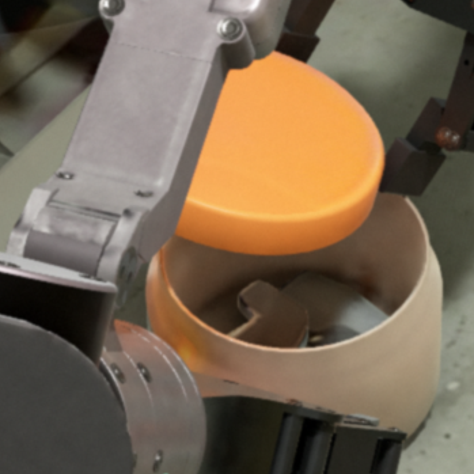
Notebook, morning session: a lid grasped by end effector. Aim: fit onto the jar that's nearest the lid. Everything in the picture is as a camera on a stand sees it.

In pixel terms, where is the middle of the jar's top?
(293, 250)
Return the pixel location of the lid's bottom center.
(232, 160)
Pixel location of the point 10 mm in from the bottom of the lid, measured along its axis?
(239, 134)
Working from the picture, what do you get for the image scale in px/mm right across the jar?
3.3
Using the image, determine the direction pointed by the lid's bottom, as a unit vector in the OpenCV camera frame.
[-0.25, 0.76, 0.60]
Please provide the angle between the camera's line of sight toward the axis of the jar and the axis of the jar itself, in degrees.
43°
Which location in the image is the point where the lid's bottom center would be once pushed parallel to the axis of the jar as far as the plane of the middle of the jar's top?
(233, 191)
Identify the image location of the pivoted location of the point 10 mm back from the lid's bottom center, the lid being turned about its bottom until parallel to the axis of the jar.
(231, 137)
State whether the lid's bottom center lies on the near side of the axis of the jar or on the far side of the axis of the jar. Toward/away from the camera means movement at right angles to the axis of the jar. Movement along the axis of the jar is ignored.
far side
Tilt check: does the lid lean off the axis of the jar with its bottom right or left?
left
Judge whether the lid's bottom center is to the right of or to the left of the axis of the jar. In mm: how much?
left, 17.9 mm
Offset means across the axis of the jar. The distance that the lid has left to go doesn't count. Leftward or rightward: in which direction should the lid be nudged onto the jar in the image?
Rightward
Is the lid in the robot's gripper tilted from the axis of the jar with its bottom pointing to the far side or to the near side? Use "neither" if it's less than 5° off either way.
near side
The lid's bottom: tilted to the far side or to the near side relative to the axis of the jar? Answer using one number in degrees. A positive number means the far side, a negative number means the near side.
-9
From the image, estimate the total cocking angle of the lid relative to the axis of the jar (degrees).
16°
